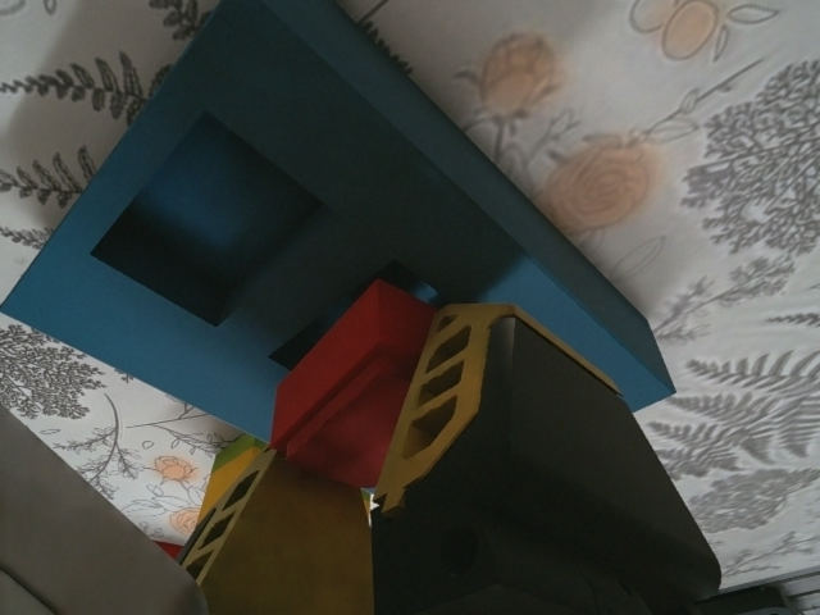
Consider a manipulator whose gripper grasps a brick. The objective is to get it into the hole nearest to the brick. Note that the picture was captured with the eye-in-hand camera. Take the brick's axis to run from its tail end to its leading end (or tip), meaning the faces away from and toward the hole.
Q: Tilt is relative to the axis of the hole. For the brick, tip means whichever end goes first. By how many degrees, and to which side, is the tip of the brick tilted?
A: 4.4° to the left

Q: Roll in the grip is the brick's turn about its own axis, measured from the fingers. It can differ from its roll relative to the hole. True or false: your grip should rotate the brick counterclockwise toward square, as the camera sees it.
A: False

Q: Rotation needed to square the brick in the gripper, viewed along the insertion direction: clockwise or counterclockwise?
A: Clockwise

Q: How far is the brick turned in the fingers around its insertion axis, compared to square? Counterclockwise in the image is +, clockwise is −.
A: 7.7°

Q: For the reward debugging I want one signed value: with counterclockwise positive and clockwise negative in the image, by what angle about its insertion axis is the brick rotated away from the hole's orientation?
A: 8.1°

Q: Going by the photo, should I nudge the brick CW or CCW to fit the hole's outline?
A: Nudge it 8.1° CW.

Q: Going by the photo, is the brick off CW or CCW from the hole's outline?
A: It's off 8.1° CCW.
